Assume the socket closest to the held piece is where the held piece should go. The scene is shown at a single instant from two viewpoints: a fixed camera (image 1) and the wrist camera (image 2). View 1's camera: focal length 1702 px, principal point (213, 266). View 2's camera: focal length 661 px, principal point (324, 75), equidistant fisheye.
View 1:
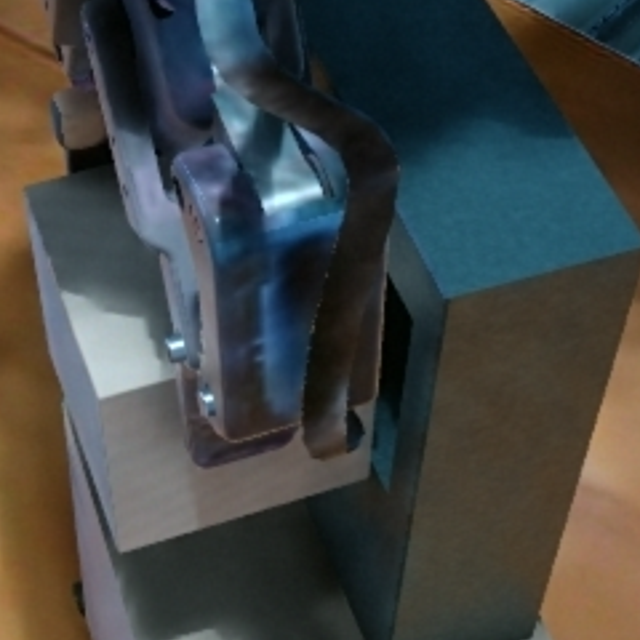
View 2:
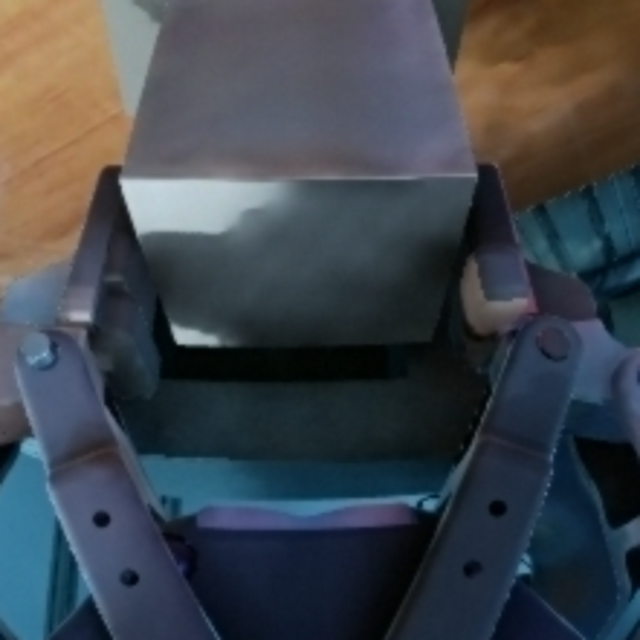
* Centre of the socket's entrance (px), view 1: (345, 304)
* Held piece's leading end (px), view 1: (326, 300)
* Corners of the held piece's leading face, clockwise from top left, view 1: (281, 118), (383, 317), (369, 478), (280, 287)
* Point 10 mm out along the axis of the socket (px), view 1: (301, 315)
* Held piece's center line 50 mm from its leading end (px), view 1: (109, 361)
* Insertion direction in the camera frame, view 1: [0.95, -0.24, 0.21]
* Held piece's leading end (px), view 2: (303, 244)
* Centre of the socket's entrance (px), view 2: (274, 269)
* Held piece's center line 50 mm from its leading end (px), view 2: (298, 97)
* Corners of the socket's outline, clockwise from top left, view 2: (168, 176), (385, 174), (408, 377), (139, 378)
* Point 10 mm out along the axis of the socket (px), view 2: (272, 247)
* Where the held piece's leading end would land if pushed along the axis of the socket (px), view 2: (303, 247)
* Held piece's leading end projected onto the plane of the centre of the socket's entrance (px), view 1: (331, 299)
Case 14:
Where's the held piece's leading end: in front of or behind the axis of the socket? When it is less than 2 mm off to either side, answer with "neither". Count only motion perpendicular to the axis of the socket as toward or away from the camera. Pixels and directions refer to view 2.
Behind
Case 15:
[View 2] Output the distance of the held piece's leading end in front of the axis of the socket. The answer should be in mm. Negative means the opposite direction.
-6.3
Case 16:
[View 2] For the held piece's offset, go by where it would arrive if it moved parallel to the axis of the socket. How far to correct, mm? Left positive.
7.6 mm
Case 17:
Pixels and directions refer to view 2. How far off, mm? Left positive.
-7.6 mm
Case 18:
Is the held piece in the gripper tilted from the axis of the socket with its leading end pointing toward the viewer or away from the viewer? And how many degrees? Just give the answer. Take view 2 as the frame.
Toward, 2°
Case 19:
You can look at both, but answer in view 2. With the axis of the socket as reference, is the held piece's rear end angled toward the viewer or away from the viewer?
Away
